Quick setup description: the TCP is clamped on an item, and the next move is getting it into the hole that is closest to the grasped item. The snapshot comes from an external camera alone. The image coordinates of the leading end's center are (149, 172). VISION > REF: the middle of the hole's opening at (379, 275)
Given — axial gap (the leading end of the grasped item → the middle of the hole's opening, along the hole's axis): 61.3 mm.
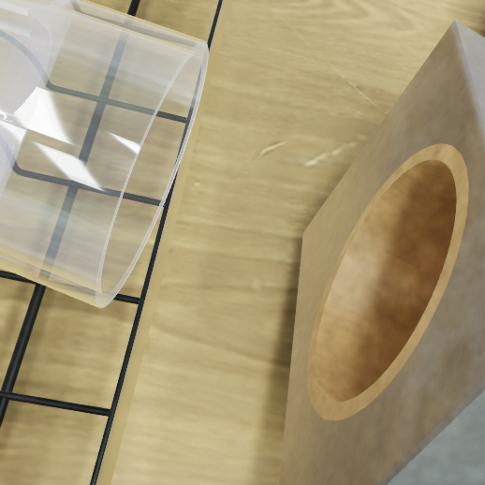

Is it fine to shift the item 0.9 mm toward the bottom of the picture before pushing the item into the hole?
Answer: Not yet. That move goes the wrong way. Swing the item's rear end 5 degrees toward the top of the picture and 6 degrees to the far side, pivoting on its leading end. Move the item 0.9 mm toward the top of the picture. Then push it straight in.
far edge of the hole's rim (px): (342, 259)
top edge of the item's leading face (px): (201, 41)
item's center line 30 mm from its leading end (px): (13, 120)
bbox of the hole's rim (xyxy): [315, 160, 455, 401]
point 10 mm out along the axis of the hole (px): (345, 259)
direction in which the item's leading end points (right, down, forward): [0.85, 0.34, 0.40]
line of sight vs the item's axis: 82 degrees
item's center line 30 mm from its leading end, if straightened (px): (19, 110)
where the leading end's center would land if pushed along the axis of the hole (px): (377, 279)
